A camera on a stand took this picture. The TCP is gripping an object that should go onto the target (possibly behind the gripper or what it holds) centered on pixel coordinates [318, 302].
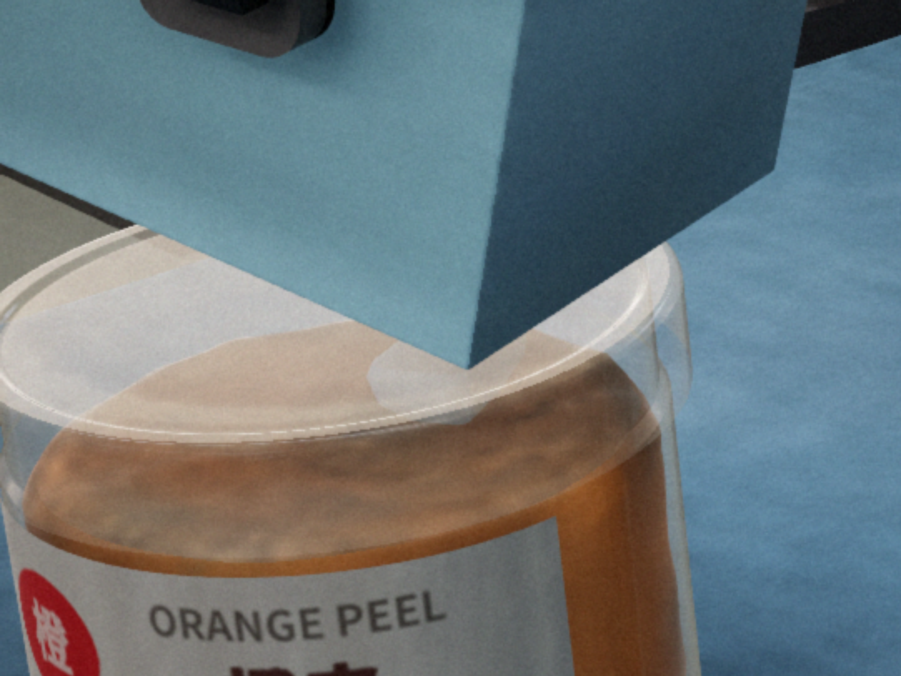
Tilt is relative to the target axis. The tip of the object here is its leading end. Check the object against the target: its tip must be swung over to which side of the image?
Right
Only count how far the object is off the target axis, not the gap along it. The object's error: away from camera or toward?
Away from the camera.
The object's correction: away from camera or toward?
Toward the camera.
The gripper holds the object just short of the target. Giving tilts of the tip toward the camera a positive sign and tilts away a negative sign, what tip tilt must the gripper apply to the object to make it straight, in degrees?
+9°
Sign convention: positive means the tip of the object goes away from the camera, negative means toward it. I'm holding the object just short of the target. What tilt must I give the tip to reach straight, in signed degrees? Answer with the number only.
-9
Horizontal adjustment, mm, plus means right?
-9.7 mm
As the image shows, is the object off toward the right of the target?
Yes
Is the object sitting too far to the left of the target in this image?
No
